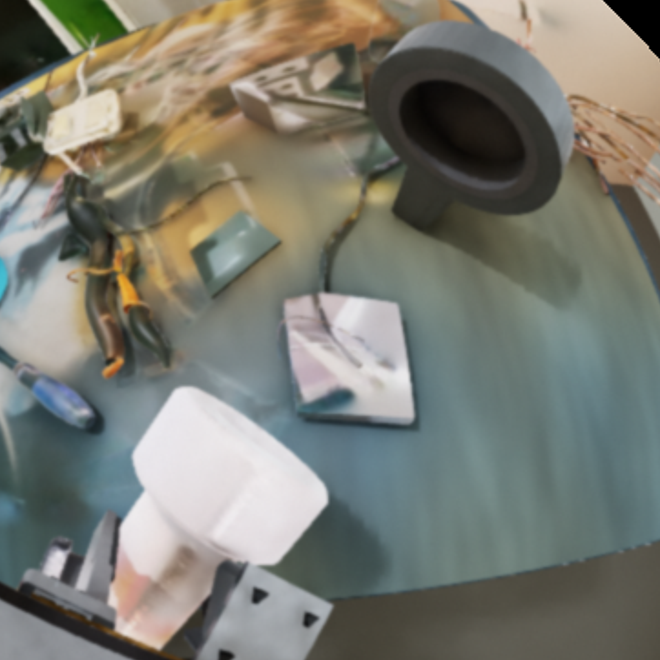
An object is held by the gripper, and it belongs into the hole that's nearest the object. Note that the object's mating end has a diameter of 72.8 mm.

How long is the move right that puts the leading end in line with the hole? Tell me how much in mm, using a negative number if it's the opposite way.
-0.8

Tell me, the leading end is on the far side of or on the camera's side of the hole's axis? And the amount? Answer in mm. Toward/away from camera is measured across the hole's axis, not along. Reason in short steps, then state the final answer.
Leading end at (258, 436), hole at (461, 137)
Gap along the axis ≈ 197.7 mm
Pushed straight in, it lands at (473, 121)
Its miss has a component of 20.3 px towards the camera
Scale that way ≈ 1.23 px/mm
Offset = 20.3 / 1.23 = 16.5 mm
Answer: 16.5 mm to the camera's side

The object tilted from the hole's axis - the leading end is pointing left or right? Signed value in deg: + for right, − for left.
0

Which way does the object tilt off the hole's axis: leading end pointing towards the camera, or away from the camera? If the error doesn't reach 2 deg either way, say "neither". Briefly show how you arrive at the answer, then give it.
If it were straight, the object would be seen about 90° from end-on
It's seen about 97° from end-on
Its tail end leans 97 - 90 = 7° away from the camera, so its leading end points towards the camera
Answer: towards
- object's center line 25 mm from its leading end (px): (220, 487)
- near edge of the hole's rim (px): (486, 96)
